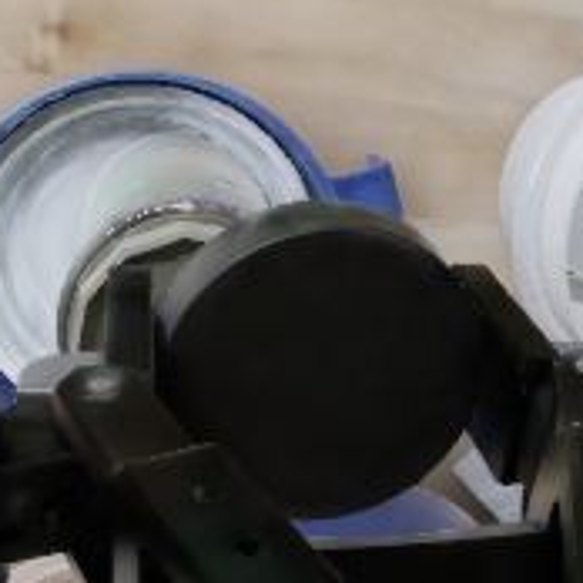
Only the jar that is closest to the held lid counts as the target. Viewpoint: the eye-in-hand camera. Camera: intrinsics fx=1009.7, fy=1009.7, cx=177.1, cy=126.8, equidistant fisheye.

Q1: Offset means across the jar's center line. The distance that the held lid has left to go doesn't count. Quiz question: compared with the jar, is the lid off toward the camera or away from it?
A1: Toward it

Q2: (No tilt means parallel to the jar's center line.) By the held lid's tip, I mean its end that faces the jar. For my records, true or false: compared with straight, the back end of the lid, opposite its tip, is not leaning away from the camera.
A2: False

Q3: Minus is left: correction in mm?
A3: -19.2 mm

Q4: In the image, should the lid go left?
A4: Yes

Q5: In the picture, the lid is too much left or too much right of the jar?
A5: Too much right
